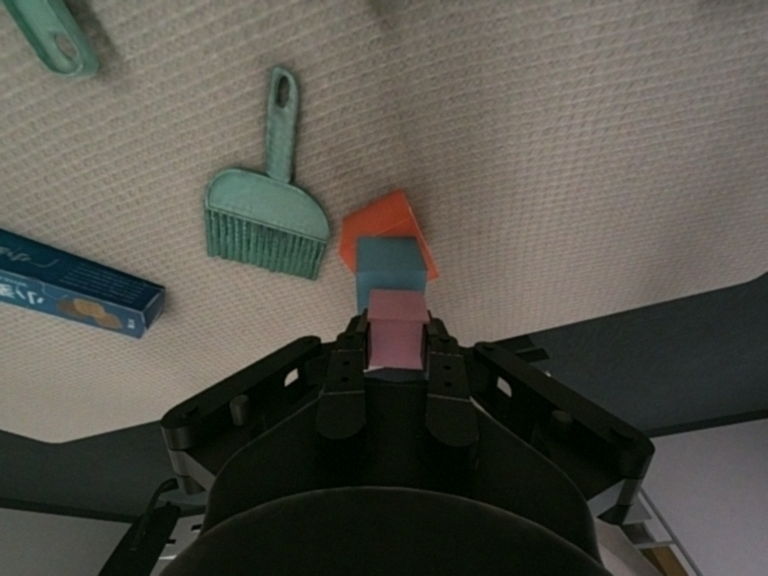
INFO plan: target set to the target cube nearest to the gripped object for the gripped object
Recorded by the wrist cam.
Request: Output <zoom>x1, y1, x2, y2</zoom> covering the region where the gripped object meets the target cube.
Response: <zoom>300, 230, 470, 400</zoom>
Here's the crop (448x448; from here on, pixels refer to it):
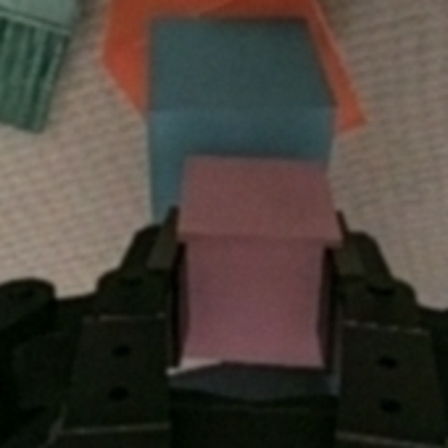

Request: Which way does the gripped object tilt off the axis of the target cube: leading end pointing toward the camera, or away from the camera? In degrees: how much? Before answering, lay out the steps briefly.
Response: Leading end at (253, 217)
30 mm back along its center line: (252, 288)
If it were straight, that would be at (268, 311)
The difference has a component of 20.7 px toward the camera
At about 2.72 px/mm, that's 20.7 / 2.72 = 7.6 mm
Its back end leans asin(7.6 / 30) = 15° that way, so its leading end points away from the camera
Answer: 15 deg away

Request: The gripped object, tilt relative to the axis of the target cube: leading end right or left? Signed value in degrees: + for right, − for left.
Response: 5

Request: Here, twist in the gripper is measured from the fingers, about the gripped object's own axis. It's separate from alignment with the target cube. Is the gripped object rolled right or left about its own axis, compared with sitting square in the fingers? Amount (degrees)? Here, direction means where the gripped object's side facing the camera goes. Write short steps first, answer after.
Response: Across its leading end, its midline runs from (187, 215) to (320, 219)
Square in the fingers, that would run from (187, 215) to (320, 219)
So it's rolled about 0°
Answer: 0 deg
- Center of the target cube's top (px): (238, 180)
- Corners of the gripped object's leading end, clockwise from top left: (186, 155), (325, 159), (316, 274), (189, 269)
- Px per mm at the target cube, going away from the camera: 2.6
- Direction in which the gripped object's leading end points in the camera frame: [0.06, -0.44, 0.90]
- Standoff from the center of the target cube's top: 15.0 mm
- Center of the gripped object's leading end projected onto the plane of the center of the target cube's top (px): (248, 179)
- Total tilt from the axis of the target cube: 16 deg
